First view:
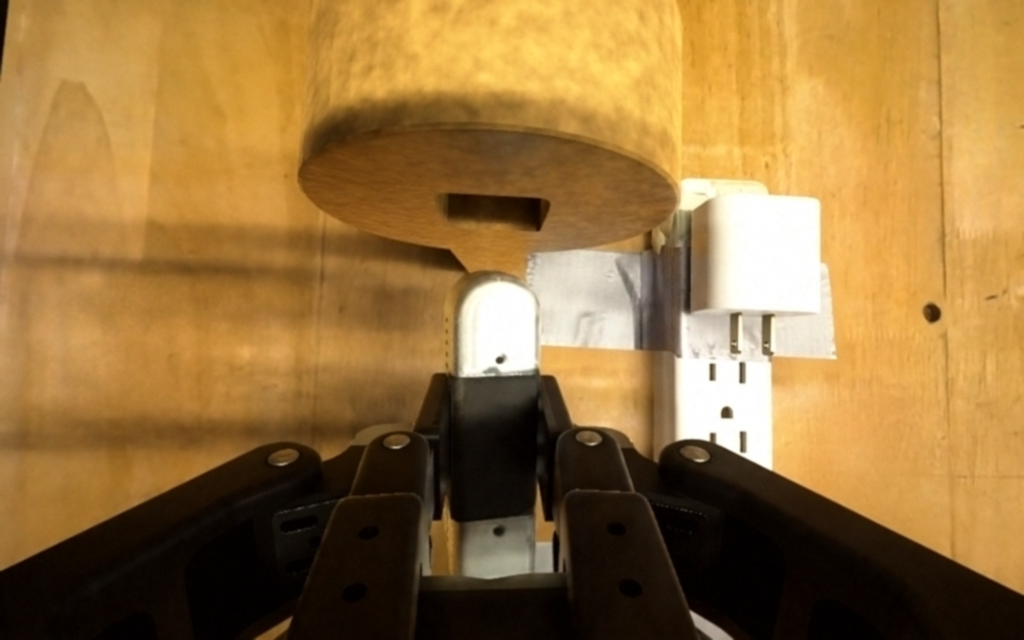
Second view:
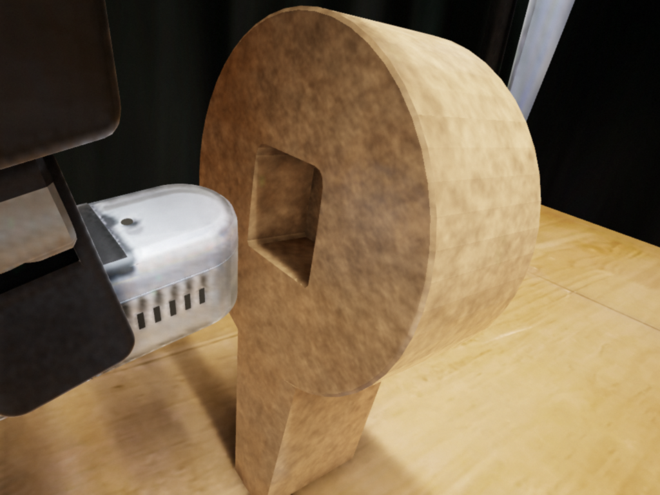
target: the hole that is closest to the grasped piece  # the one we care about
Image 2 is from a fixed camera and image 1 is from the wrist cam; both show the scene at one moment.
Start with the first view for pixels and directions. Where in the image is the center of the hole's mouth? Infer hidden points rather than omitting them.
(492, 214)

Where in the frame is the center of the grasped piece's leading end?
(491, 270)

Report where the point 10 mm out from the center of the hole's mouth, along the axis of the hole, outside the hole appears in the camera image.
(491, 252)

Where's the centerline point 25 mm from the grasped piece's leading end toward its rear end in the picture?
(490, 361)

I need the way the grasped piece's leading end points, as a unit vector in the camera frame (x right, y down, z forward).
[0.01, -0.99, -0.11]

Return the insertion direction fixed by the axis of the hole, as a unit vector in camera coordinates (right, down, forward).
[0.03, -1.00, 0.07]

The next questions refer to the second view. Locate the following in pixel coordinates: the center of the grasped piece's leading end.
(230, 239)

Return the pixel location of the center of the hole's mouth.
(281, 212)

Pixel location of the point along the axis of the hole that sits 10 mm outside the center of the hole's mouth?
(245, 216)

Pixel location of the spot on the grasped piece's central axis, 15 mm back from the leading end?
(168, 261)

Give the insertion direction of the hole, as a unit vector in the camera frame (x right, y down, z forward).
[0.76, -0.14, 0.64]

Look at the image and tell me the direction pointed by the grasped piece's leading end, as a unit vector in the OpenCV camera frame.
[0.75, -0.31, 0.58]

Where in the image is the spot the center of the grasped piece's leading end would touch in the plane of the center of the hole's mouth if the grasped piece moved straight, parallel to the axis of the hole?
(279, 232)

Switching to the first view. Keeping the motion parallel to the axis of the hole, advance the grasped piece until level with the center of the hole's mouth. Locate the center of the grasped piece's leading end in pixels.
(493, 220)

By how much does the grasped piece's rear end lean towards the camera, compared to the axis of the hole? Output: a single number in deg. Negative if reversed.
-11

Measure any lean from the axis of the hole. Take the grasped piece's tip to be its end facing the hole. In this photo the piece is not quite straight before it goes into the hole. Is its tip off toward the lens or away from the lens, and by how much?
Toward the lens, 11°

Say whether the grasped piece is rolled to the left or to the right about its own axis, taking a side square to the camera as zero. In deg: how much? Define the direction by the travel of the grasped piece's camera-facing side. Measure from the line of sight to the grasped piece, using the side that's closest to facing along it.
Right, 10°

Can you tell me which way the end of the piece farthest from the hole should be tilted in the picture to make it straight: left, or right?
Left

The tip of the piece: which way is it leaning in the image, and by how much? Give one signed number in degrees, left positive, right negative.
2°

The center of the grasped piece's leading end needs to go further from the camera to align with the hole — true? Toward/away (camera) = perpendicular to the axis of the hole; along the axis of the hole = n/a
No

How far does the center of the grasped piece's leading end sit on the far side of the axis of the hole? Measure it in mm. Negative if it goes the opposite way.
5.3

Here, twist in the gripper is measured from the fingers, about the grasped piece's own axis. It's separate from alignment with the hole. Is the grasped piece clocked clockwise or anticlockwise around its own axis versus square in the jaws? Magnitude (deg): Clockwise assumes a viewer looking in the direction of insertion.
Clockwise, 10°

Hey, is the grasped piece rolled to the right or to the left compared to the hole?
Right

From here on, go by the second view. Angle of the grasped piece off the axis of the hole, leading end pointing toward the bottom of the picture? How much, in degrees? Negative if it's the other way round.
-10

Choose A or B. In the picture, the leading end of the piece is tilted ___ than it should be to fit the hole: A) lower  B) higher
B
